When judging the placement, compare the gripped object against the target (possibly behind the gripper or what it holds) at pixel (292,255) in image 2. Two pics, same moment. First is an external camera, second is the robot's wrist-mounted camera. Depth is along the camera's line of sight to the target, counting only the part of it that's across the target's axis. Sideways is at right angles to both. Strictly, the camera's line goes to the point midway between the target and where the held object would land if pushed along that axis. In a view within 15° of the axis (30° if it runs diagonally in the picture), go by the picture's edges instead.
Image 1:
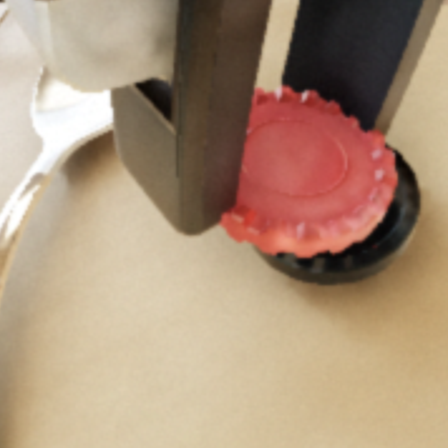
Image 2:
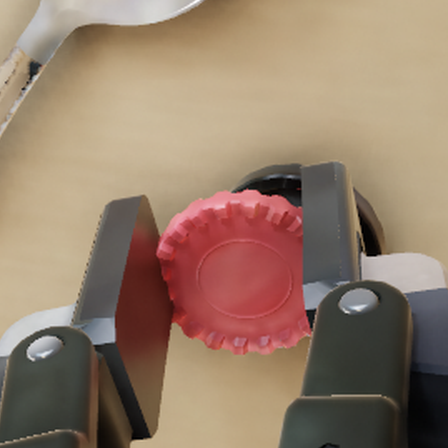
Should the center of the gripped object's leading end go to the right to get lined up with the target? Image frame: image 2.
yes

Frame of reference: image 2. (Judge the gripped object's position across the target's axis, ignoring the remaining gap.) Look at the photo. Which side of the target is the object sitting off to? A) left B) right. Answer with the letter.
A

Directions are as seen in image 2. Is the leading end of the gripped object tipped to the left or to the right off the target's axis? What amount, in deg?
left, 13°
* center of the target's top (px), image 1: (329, 189)
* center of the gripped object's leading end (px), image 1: (290, 173)
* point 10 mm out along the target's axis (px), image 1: (329, 150)
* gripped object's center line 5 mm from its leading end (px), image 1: (295, 150)
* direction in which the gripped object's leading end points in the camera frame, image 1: [-0.22, 0.58, 0.79]
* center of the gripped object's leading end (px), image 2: (245, 266)
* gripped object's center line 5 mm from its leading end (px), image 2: (244, 282)
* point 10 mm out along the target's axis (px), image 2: (278, 284)
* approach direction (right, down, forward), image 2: [0.33, -0.42, 0.84]
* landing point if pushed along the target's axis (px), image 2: (257, 245)
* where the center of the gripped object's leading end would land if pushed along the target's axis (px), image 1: (293, 201)

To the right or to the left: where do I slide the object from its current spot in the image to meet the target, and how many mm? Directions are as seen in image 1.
To the right, 6 mm

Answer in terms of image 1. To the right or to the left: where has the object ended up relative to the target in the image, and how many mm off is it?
To the left, 6 mm

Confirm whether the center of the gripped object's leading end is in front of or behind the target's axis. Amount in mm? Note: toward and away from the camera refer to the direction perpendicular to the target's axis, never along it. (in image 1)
in front, 2 mm
